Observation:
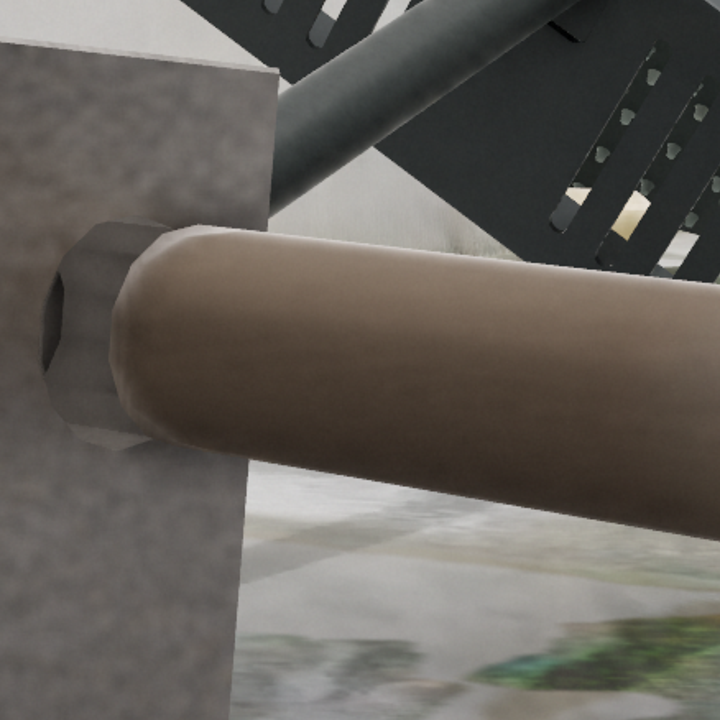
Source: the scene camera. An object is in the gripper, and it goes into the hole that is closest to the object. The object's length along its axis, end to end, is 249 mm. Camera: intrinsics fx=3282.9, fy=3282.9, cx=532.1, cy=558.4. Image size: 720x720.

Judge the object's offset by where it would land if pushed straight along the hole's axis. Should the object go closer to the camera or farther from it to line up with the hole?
Closer
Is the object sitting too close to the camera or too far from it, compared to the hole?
Too far
